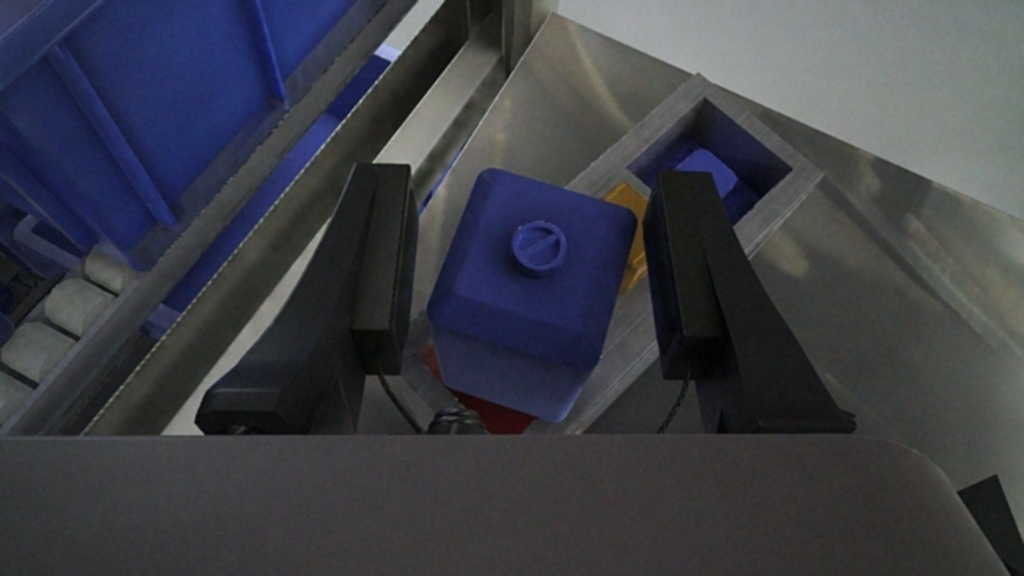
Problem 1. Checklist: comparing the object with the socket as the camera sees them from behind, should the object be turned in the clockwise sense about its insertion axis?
Yes

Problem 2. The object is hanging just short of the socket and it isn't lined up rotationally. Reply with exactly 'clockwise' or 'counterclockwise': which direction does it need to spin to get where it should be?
clockwise

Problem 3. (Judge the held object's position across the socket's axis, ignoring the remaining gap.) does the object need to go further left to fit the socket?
yes

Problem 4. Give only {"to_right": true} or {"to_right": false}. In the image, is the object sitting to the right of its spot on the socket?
{"to_right": true}

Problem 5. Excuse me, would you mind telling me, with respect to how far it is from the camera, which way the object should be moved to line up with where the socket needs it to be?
Nearer the camera

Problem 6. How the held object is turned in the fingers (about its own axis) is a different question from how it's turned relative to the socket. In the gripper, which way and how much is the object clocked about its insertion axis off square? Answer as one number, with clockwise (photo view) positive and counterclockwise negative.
17°

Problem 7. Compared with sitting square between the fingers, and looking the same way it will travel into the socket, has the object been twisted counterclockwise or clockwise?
clockwise

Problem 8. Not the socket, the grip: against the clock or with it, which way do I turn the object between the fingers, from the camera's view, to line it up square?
against
